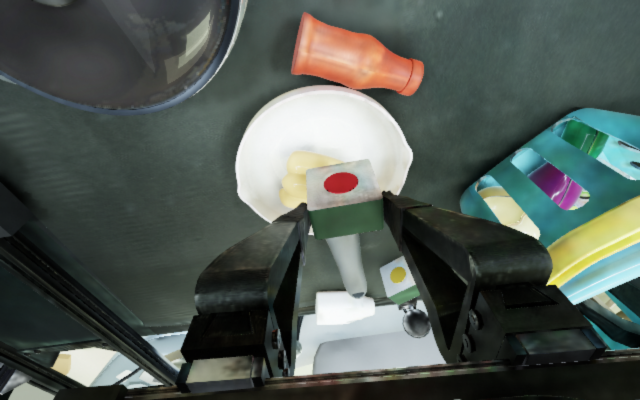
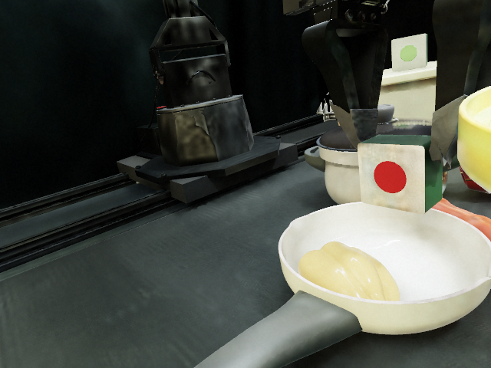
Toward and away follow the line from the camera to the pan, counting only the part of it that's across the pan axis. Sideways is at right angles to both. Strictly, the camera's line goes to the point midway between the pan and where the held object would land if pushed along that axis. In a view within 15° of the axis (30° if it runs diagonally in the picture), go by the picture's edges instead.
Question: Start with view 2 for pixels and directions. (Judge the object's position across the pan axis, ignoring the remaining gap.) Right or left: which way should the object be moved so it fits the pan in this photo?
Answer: left

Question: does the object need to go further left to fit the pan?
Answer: yes

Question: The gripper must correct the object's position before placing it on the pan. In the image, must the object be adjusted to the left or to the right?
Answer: To the left

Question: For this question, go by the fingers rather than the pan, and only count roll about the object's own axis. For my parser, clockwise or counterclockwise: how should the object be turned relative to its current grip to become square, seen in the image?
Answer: clockwise

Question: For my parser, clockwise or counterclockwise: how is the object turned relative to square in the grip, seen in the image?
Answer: counterclockwise
